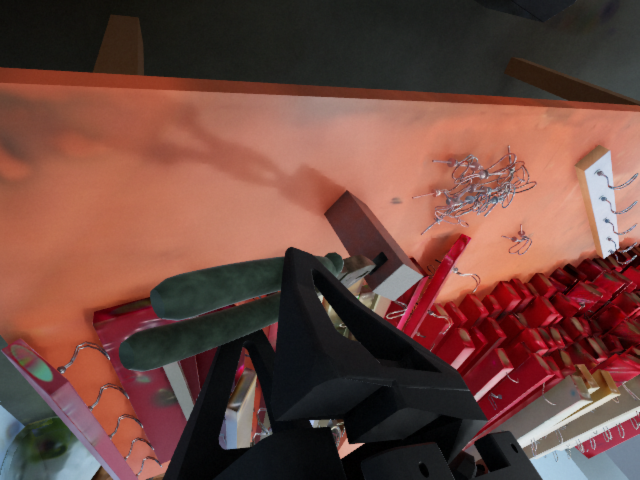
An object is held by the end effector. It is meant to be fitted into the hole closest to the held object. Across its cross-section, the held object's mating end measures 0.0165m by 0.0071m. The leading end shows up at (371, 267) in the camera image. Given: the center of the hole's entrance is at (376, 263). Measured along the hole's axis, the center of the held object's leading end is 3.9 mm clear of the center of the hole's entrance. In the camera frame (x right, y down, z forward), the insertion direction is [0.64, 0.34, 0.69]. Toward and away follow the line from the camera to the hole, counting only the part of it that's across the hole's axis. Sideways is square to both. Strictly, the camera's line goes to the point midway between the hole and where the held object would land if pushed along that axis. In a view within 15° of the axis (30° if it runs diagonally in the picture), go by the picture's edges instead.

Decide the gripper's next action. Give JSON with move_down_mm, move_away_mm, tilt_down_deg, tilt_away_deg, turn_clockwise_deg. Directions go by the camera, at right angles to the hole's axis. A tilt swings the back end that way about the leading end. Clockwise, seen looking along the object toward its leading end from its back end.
{"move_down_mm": -4.2, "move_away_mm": 0.3, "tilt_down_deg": -17, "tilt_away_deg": 17, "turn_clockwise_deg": -1}
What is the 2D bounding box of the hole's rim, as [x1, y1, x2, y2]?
[364, 251, 388, 275]
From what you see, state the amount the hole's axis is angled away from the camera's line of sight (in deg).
36°
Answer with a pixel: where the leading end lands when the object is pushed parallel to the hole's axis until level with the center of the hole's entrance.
(373, 268)
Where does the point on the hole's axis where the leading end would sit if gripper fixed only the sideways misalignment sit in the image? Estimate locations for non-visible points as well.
(373, 261)
